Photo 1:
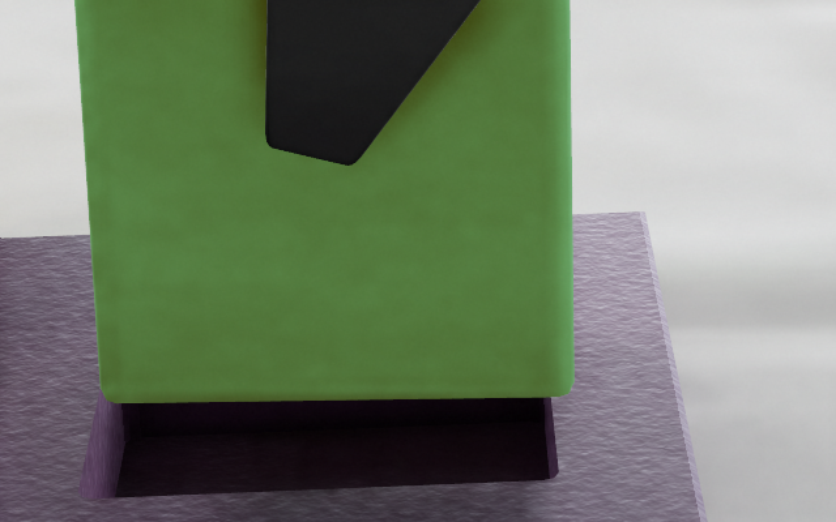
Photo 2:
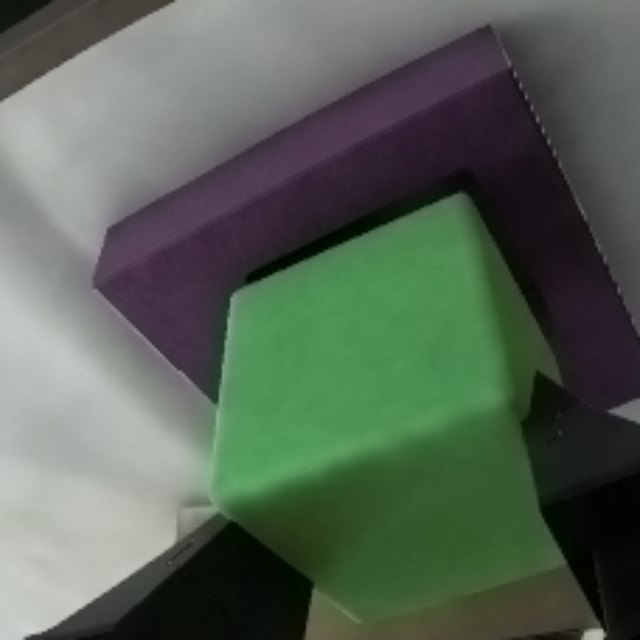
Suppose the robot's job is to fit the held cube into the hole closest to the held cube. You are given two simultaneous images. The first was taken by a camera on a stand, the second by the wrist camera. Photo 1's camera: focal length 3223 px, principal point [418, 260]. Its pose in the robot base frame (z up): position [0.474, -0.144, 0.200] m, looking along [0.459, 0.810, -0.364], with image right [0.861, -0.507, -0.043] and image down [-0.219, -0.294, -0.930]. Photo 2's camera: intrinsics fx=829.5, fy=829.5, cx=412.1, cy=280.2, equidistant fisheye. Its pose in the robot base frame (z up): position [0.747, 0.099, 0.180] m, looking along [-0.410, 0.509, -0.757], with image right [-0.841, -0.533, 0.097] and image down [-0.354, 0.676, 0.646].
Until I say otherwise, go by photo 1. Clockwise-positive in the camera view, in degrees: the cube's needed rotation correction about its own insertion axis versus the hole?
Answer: -2°

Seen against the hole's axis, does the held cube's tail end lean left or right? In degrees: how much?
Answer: right, 1°

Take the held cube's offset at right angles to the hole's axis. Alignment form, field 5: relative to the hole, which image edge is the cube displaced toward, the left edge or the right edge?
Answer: Right edge

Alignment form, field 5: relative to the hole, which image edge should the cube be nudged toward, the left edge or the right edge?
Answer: Left edge

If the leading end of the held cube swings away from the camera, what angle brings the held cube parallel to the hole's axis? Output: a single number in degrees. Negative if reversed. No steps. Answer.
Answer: 1

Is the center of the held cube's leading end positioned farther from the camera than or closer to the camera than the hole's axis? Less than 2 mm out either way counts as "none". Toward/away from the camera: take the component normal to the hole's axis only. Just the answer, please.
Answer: none

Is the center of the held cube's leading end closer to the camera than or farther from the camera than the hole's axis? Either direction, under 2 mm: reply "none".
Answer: none
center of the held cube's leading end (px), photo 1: [347, 318]
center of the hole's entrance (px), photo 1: [323, 392]
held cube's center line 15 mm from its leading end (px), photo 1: [343, 213]
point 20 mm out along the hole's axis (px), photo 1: [315, 254]
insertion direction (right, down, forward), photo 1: [0.04, 0.93, 0.36]
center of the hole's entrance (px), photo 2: [410, 305]
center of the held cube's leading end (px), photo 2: [401, 325]
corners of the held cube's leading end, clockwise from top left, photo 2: [230, 290], [464, 186], [554, 356], [351, 433]
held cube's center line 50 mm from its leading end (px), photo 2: [418, 495]
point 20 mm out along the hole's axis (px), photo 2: [418, 362]
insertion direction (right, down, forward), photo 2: [-0.10, -0.65, 0.76]
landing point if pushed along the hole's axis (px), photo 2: [397, 298]
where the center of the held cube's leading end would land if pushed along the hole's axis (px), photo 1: [351, 386]

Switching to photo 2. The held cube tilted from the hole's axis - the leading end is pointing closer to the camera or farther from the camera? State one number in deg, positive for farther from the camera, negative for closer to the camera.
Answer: 1
